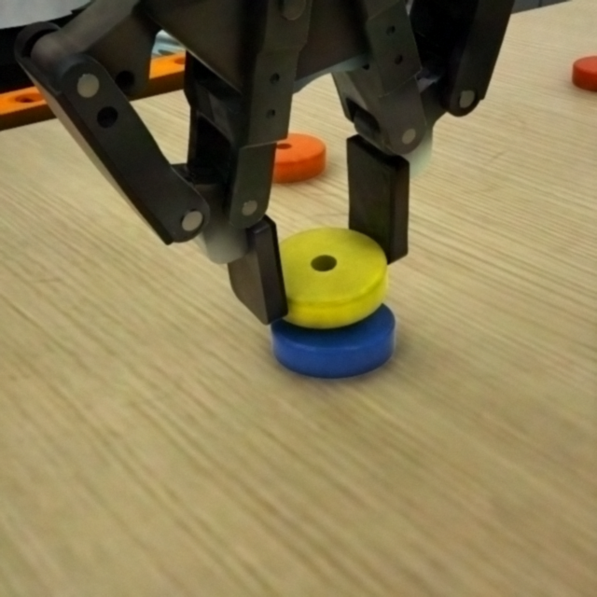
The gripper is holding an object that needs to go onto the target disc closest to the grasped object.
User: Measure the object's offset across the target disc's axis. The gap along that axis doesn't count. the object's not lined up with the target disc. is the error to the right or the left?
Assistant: to the left
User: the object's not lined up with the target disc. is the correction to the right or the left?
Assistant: to the right
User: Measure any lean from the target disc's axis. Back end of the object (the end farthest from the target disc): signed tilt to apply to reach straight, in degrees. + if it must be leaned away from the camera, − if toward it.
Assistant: 13°
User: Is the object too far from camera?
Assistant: Yes
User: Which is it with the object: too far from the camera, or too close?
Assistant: Too far from the camera, 5.7 mm.
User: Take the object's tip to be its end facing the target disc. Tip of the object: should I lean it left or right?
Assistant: Left.
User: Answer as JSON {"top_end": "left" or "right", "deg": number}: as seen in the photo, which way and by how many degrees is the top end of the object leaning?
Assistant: {"top_end": "left", "deg": 3}
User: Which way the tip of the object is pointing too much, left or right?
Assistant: It points too much to the right.
